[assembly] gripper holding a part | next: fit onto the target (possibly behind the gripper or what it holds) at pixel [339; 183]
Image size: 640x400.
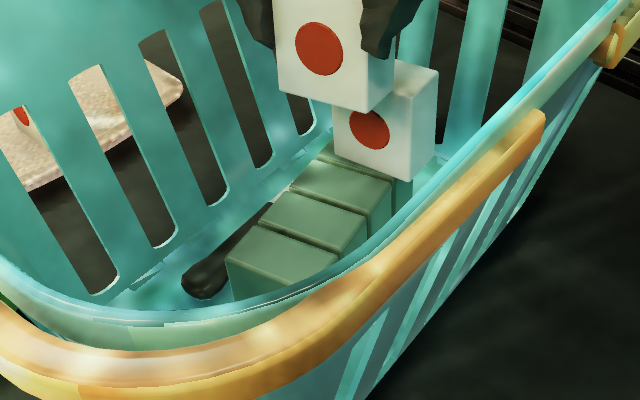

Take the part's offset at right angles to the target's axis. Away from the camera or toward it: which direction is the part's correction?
Toward the camera.

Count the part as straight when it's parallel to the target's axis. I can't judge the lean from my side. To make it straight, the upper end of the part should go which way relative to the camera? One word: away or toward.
toward

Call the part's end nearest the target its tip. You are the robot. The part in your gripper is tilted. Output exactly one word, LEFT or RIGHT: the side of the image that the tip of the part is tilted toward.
LEFT

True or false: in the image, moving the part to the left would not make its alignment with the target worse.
True

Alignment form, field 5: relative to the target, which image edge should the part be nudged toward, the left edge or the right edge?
Left edge

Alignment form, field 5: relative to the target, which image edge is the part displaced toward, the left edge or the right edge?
Right edge
